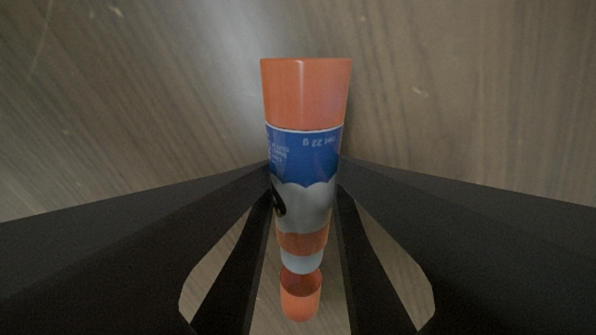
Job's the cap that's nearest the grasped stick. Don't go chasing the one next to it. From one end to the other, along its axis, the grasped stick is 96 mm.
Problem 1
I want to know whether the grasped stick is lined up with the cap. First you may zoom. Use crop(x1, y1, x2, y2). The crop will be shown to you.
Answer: crop(140, 25, 450, 335)
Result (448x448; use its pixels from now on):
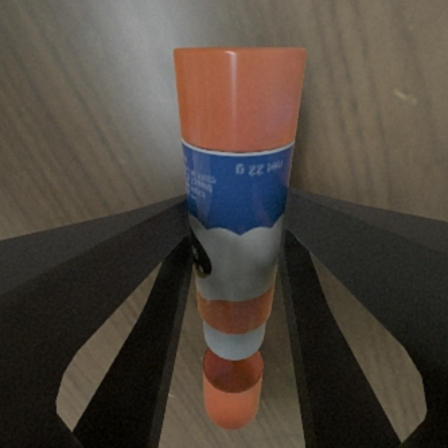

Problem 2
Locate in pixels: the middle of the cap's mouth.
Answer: (232, 361)

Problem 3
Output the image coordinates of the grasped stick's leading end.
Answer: (234, 328)

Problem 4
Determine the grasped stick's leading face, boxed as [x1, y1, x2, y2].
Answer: [204, 303, 264, 360]

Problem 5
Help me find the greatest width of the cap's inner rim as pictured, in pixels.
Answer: 57 px

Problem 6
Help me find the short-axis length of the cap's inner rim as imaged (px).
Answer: 53 px

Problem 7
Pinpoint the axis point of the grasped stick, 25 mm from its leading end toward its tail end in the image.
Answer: (234, 287)

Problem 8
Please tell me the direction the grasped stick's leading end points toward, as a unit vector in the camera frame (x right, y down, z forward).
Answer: [0.00, 0.85, 0.53]

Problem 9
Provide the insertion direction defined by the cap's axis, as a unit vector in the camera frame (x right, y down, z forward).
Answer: [-0.02, 0.94, 0.35]

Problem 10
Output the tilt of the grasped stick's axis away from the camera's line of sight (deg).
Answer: 32.1 degrees

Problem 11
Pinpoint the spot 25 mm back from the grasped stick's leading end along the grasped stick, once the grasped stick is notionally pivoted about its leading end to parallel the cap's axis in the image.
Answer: (235, 277)

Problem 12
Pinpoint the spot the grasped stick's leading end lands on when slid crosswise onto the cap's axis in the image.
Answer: (234, 322)

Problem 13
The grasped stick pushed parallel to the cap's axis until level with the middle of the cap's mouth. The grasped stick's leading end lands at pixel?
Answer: (232, 368)

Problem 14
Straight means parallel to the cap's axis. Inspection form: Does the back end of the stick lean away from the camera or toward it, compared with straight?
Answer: The back end leans 11.1° toward the camera.

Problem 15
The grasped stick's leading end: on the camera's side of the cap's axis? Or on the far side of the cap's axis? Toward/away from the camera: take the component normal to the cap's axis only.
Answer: Camera's side

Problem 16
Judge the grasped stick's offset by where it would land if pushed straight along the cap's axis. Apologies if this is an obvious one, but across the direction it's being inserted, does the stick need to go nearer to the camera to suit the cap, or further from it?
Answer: further
